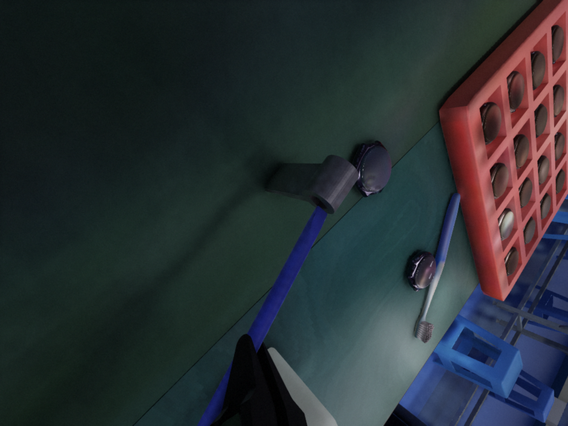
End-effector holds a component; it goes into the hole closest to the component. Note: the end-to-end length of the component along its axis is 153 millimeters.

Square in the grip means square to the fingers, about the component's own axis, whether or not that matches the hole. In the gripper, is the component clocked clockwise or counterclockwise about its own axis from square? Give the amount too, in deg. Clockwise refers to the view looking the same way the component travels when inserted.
Unclear from this view: probably between 3° counterclockwise and 35° counterclockwise. I'd look again from closer, or from another side.
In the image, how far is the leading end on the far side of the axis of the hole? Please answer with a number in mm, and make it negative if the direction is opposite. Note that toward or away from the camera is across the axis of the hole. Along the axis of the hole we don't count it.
-3
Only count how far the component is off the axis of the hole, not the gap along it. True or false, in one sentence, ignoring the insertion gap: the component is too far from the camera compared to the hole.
False, it is not too far from the camera.
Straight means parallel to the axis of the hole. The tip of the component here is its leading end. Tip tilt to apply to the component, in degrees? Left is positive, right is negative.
-6°
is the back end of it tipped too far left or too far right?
right
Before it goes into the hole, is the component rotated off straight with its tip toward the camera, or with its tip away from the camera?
It's rotated with its tip away from the camera.
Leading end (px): (322, 209)
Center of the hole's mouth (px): (317, 202)
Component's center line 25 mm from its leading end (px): (302, 248)
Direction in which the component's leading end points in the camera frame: [0.48, -0.82, 0.31]
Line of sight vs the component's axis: 67°
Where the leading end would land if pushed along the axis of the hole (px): (325, 205)
